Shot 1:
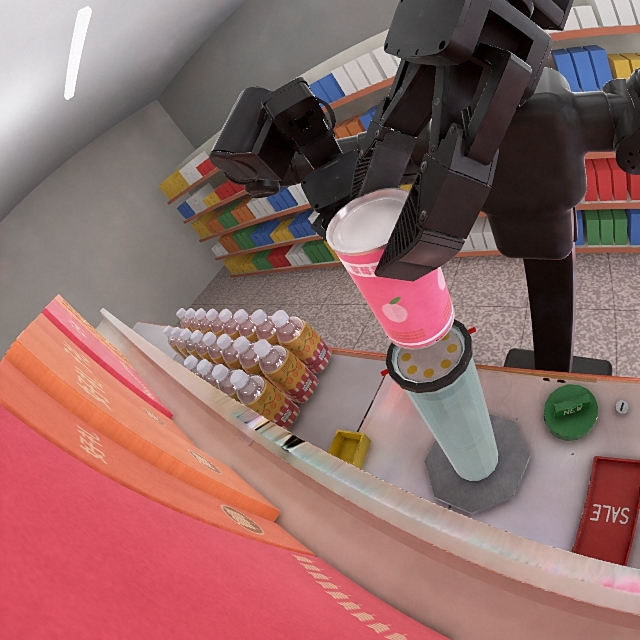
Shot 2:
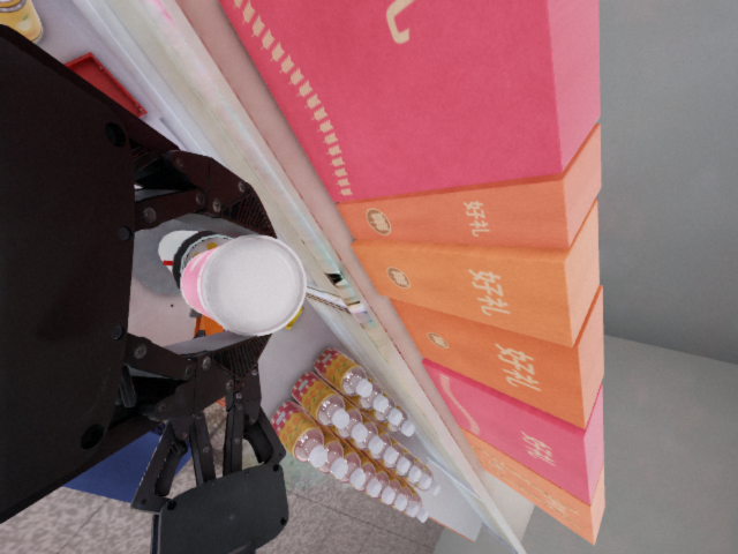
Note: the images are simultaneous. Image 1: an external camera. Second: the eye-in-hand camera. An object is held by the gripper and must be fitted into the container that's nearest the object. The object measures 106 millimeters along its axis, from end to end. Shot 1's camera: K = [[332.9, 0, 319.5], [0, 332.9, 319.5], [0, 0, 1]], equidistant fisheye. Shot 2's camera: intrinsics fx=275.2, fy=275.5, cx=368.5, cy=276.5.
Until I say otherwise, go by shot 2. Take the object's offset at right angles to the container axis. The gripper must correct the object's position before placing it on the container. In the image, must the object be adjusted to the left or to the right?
To the right
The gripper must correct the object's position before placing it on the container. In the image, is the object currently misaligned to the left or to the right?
To the left
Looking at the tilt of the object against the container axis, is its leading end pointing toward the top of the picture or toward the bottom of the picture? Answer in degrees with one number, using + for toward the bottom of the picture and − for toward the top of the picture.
8
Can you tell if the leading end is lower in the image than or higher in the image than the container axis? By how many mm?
9.0 mm lower
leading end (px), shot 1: x=418, y=317
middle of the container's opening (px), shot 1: x=427, y=349
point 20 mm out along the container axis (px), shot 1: x=420, y=335
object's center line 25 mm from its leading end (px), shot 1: x=410, y=298
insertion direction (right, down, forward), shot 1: [0.51, 0.65, 0.57]
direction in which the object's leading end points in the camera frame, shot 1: [0.47, 0.57, 0.67]
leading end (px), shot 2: x=220, y=282
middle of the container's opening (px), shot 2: x=220, y=268
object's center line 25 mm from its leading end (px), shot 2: x=227, y=283
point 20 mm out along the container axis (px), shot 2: x=225, y=271
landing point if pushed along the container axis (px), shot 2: x=213, y=278
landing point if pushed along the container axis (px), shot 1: x=428, y=339
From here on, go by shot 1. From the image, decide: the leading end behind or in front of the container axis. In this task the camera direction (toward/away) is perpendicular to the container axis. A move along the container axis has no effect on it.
behind
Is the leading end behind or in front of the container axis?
behind
